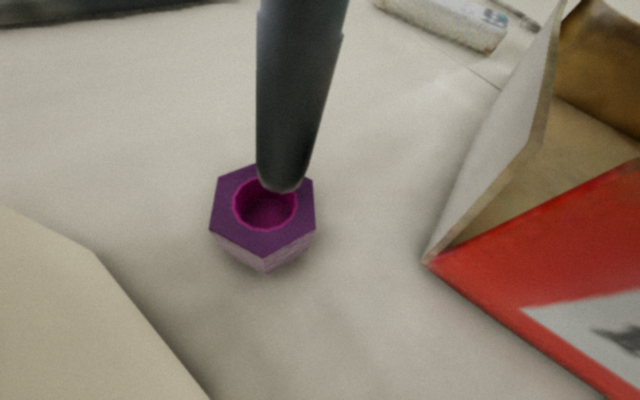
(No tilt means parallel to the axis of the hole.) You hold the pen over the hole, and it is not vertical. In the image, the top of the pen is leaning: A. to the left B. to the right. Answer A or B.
B

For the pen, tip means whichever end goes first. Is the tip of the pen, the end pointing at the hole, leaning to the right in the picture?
No

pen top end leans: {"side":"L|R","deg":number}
{"side":"R","deg":5}

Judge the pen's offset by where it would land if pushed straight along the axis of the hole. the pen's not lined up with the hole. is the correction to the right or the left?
to the left

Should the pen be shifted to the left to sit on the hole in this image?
Yes

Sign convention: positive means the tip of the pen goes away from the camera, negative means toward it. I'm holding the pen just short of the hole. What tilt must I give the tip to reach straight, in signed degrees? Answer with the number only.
6

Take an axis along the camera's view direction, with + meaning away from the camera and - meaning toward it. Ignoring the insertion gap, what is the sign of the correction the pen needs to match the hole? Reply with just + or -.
-
